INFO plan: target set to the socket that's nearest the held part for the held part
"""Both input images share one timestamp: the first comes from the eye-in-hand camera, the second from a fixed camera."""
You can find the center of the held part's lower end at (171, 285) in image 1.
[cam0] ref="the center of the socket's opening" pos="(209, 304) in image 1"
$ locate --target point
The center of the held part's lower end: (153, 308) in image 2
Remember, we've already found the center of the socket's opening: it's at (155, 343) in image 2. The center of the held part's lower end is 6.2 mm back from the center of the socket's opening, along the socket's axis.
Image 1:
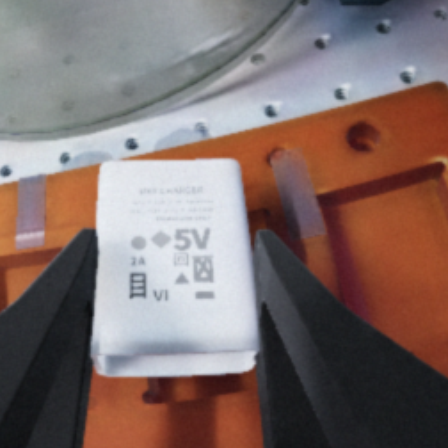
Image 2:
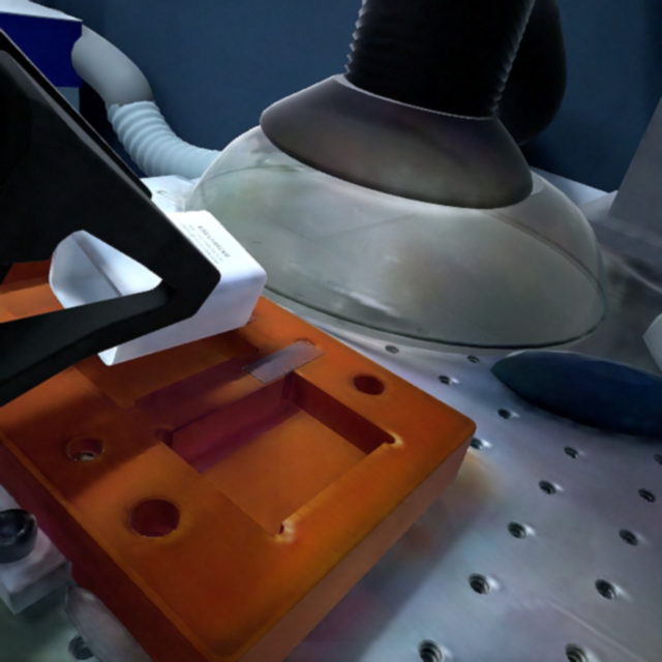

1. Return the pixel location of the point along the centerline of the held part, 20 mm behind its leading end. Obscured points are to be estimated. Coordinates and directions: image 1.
(173, 253)

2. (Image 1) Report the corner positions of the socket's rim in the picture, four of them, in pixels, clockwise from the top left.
(129, 234), (267, 205), (304, 380), (142, 406)

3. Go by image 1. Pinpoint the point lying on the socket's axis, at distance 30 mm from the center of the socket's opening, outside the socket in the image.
(183, 265)

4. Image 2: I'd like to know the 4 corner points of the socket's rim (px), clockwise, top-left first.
(37, 337), (178, 295), (261, 349), (123, 410)

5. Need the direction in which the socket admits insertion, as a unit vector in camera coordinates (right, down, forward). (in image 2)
[-0.20, 0.85, 0.49]

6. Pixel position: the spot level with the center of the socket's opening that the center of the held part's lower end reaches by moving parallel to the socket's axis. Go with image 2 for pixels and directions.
(152, 327)

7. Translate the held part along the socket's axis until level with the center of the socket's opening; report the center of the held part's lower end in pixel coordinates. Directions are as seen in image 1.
(177, 292)

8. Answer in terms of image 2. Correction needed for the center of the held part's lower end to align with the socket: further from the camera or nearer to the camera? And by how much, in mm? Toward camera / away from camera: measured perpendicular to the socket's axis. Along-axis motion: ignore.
Nearer, 8.9 mm

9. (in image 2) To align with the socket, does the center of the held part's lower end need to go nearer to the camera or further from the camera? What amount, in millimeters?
Nearer, 8.9 mm

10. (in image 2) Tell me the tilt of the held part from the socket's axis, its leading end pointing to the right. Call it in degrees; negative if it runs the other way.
-10

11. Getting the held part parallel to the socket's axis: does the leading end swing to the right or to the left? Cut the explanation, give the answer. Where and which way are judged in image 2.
Right

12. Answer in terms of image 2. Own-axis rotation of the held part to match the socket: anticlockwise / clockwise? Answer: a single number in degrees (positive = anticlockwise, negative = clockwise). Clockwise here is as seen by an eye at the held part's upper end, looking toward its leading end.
4

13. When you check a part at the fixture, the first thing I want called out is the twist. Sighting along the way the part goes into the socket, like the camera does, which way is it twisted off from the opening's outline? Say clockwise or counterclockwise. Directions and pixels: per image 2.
clockwise

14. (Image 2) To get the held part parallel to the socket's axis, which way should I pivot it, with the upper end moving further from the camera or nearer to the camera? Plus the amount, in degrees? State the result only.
Further, 11 degrees

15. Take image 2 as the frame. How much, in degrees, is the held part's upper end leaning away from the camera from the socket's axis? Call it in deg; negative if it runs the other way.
-11

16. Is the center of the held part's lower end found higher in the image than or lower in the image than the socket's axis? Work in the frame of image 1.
Higher

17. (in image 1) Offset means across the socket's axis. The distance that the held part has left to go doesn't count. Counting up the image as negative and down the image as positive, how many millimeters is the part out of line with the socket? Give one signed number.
-3.9 mm
